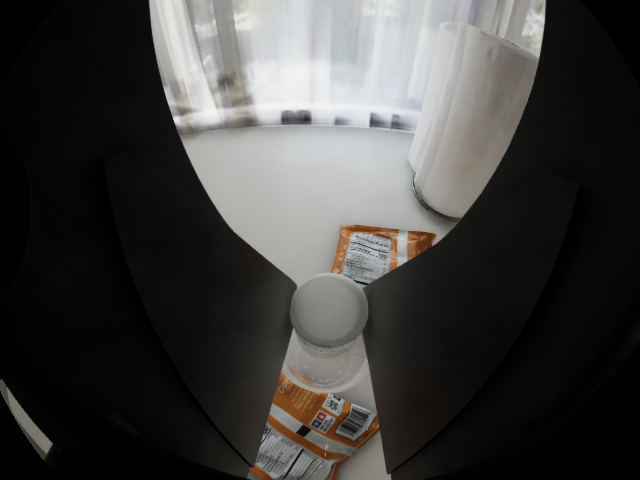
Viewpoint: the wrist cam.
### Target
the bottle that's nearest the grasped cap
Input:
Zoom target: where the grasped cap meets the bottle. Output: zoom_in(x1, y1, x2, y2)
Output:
zoom_in(270, 220, 410, 360)
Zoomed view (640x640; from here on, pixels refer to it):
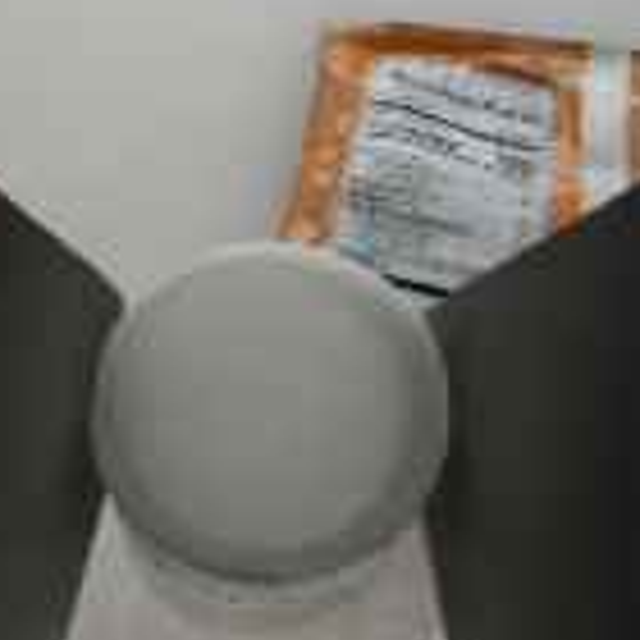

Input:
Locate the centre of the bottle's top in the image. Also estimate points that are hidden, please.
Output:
(260, 491)

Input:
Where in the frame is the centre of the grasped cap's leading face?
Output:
(267, 447)

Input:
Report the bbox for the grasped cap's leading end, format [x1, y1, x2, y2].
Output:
[107, 297, 427, 606]

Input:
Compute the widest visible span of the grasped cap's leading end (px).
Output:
322 px

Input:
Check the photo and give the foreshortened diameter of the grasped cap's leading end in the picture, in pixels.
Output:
308 px

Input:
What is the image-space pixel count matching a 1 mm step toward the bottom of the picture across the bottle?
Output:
9.5

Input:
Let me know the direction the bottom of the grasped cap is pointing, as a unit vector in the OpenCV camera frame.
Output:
[0.01, 0.52, 0.85]

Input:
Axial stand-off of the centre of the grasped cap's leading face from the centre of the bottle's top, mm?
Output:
Unclear from nearly end-on: probably 8 to 20 mm. A side view would settle it.

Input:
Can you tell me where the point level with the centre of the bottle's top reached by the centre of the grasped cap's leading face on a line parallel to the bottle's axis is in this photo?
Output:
(262, 486)

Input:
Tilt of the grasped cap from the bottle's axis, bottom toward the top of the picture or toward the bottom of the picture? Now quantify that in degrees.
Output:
up, 2°

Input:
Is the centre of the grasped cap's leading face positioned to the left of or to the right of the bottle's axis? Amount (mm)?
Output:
0 mm

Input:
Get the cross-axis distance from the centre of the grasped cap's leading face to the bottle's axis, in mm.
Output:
1 mm
